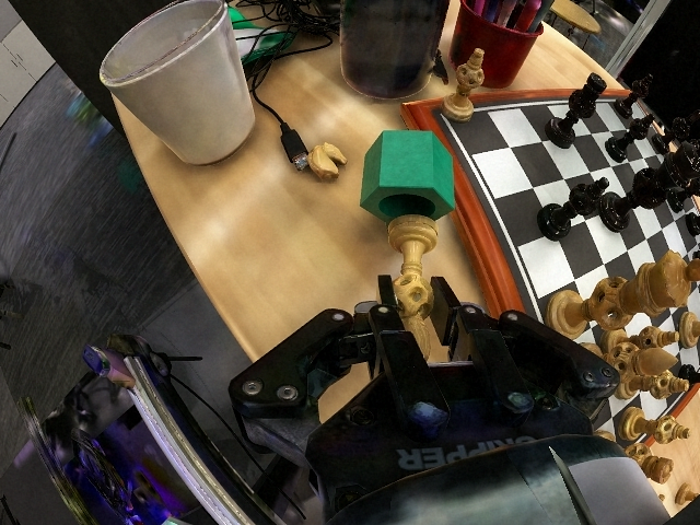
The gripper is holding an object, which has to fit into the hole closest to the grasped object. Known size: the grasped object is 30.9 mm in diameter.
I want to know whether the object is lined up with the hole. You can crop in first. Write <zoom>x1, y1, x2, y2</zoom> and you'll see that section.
<zoom>300, 150, 530, 380</zoom>
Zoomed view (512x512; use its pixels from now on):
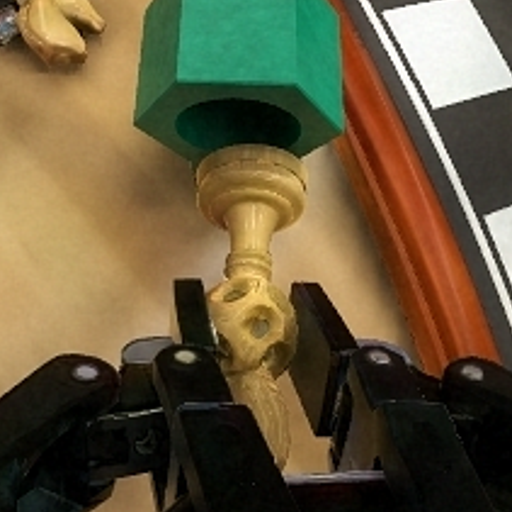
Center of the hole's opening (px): [237, 129]
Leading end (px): [251, 178]
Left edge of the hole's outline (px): [174, 127]
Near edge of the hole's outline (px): [238, 98]
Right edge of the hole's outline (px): [301, 132]
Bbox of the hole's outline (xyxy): [175, 98, 301, 155]
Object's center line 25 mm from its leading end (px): [249, 259]
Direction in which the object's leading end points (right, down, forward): [0.12, -0.88, 0.46]
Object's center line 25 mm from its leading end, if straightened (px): [247, 266]
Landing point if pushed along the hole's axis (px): [252, 165]

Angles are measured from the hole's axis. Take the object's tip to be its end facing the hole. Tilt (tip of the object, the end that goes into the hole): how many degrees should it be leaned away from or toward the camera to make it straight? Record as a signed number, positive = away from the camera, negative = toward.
-12°

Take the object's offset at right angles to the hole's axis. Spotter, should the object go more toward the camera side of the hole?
Yes
